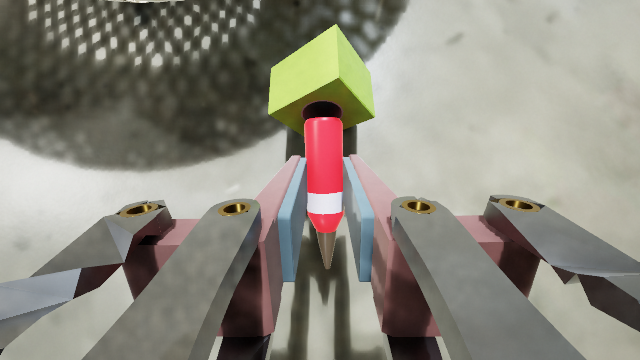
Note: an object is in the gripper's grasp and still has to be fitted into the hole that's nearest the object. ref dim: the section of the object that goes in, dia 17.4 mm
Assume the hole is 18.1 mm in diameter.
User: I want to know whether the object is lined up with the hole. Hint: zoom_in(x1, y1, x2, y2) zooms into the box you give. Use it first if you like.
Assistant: zoom_in(220, 50, 420, 250)
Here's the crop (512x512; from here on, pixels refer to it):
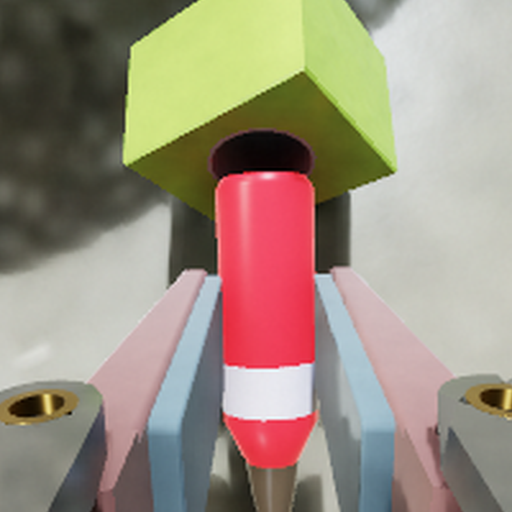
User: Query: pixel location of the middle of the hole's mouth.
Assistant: (261, 163)
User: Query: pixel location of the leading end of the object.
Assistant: (263, 178)
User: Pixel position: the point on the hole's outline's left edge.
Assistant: (211, 165)
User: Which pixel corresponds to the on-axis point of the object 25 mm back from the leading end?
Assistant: (268, 317)
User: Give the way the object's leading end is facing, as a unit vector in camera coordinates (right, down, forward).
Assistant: [-0.03, -0.99, -0.13]
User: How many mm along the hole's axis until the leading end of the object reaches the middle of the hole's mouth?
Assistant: 3.4 mm
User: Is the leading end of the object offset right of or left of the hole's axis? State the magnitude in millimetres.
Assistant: 0.4 mm right
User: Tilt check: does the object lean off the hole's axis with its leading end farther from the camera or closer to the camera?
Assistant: Closer
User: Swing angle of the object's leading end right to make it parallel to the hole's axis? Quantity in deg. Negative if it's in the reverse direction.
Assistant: 0.3
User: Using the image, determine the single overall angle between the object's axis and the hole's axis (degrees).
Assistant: 27.2
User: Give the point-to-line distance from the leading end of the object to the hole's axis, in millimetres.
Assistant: 0.7
